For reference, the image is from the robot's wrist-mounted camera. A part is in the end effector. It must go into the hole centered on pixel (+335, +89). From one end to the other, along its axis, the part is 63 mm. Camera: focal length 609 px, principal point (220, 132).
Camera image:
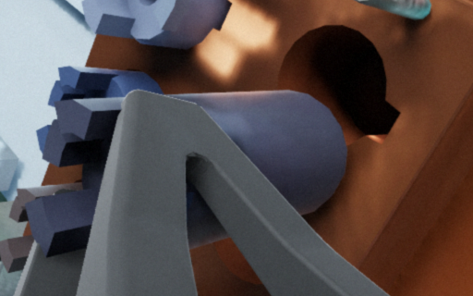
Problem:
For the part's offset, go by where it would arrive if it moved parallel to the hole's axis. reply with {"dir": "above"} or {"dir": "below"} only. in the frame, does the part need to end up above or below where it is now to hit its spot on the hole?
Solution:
{"dir": "above"}
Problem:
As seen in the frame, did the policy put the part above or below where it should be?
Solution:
Below
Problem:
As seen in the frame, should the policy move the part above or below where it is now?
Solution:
Above
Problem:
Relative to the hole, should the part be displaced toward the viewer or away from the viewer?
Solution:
Toward the viewer
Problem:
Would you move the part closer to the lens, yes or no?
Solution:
Yes
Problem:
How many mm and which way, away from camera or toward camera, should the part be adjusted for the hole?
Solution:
7.4 mm toward the camera.
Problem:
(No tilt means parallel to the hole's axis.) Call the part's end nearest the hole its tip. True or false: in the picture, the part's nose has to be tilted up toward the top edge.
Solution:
False
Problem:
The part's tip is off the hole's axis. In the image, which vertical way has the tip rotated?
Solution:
Up
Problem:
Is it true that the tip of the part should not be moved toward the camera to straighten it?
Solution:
Yes
